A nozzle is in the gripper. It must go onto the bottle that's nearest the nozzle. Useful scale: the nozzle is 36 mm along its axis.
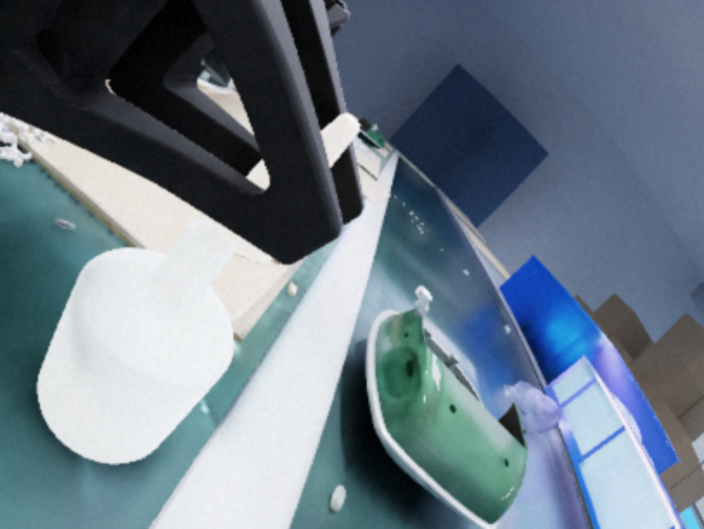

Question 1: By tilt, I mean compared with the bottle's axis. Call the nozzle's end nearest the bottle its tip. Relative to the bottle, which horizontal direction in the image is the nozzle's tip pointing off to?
Left
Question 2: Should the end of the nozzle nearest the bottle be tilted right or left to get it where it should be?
right
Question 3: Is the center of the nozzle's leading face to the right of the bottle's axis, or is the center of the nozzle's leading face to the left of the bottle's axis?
right
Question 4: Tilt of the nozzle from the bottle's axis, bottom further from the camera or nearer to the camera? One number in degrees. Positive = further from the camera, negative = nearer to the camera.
8
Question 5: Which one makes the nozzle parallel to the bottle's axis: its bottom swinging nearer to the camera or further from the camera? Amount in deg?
8° nearer
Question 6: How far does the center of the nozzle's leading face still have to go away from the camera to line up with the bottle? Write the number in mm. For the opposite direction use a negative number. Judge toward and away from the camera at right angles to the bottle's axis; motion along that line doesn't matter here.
-4.3
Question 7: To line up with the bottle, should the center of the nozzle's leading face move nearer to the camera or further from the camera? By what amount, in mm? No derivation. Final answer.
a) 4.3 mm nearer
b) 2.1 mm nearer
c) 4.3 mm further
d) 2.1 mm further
a
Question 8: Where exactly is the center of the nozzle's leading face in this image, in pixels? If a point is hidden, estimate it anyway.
(246, 232)
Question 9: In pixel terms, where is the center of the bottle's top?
(212, 237)
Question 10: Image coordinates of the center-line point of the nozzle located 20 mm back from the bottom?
(303, 174)
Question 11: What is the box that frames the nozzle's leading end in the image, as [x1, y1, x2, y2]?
[215, 205, 274, 262]
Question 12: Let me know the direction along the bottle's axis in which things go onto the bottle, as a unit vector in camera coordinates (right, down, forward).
[-0.58, 0.63, 0.51]
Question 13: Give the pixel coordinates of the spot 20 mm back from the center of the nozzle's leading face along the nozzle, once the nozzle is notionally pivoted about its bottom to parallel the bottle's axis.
(299, 166)
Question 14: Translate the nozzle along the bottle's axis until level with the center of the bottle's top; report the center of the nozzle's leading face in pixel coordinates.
(236, 245)
